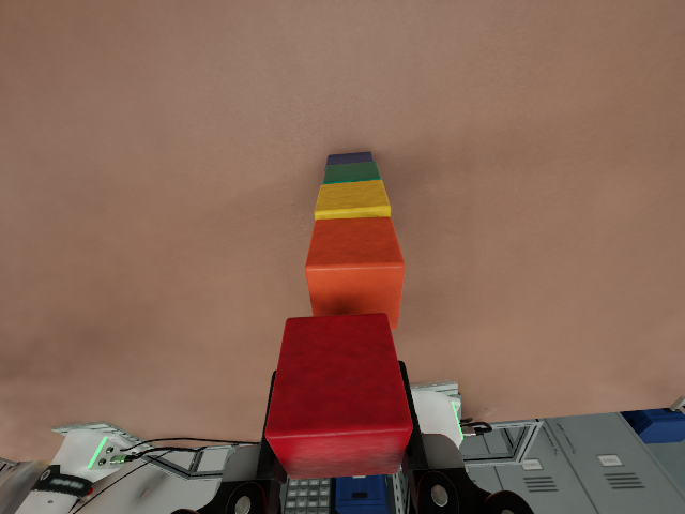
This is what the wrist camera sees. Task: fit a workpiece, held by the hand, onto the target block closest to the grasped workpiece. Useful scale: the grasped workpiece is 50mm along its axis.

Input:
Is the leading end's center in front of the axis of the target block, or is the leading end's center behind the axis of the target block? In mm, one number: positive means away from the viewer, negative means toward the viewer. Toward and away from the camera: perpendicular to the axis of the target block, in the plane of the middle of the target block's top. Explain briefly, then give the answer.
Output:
Leading end at (338, 343), target block at (355, 302)
Gap along the axis ≈ 15.4 mm
Pushed straight on, it lands at (339, 320)
Its miss has a component of 17.8 px away from the viewer
Scale that way ≈ 1.2 px/mm
Offset = 17.8 / 1.2 = 14.8 mm
=> 14.8

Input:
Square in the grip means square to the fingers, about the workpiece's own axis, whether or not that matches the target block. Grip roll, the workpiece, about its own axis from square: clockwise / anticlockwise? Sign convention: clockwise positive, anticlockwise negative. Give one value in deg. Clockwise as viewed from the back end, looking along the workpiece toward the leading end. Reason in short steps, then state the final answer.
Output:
Across its leading end, its midline runs from (293, 346) to (384, 341)
Square in the fingers, that would run from (293, 346) to (384, 340)
So it's rolled about 2° clockwise
=> 2

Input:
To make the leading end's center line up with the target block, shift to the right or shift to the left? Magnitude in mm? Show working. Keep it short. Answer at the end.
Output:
Leading end at (338, 343), target block at (355, 302)
Gap along the axis ≈ 15.4 mm
Pushed straight on, it lands at (339, 320)
Its miss has a component of 15.8 px to the left
Scale that way ≈ 1.78 px/mm
Offset = 15.8 / 1.78 = 8.9 mm
=> Right, 8.9 mm

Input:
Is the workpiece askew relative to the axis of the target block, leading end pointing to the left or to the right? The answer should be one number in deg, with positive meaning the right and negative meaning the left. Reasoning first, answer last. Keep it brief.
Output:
Leading end at (338, 343)
30 mm back along its center line: (340, 403)
If it were straight, that would be at (336, 403)
The difference has a component of 3.6 px to the right
At about 2.3 px/mm, that's 3.6 / 2.3 = 1.6 mm
Its back end leans asin(1.6 / 30) = 3° that way, so its leading end points to the left
=> -3

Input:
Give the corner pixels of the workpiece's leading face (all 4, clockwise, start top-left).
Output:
(285, 315), (387, 310), (381, 366), (300, 370)

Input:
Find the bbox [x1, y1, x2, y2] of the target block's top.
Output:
[303, 265, 406, 332]

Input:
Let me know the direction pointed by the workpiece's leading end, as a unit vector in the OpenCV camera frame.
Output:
[-0.03, -0.59, 0.80]

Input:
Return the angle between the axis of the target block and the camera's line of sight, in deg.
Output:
47°

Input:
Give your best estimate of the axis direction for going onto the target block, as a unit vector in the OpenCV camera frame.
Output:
[0.02, -0.60, 0.80]

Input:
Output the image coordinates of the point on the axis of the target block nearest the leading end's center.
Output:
(356, 325)
